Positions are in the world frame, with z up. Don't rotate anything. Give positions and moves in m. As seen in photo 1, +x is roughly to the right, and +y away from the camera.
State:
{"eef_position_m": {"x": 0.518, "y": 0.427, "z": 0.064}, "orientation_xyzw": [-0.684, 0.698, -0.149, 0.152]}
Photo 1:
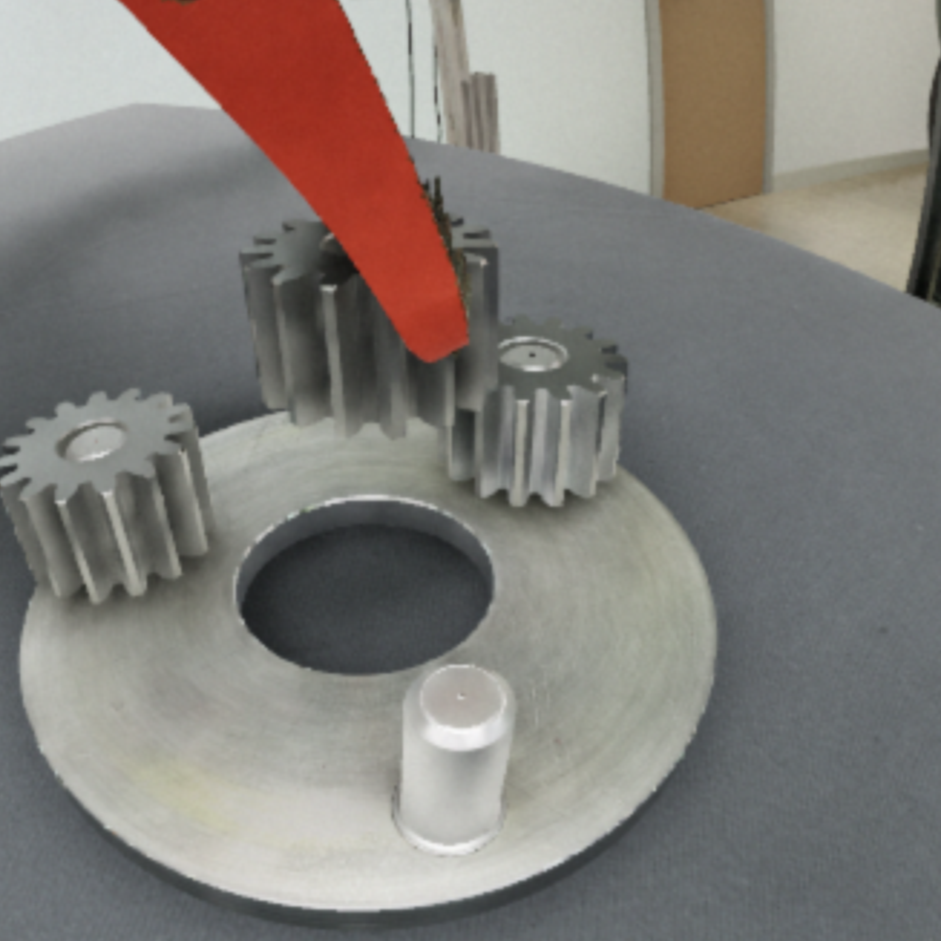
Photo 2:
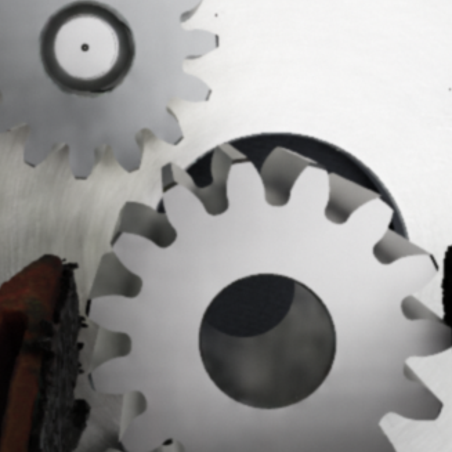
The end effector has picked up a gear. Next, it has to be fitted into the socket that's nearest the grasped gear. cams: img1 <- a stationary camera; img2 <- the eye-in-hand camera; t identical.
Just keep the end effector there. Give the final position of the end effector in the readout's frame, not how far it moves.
{"x": 0.518, "y": 0.427, "z": 0.064}
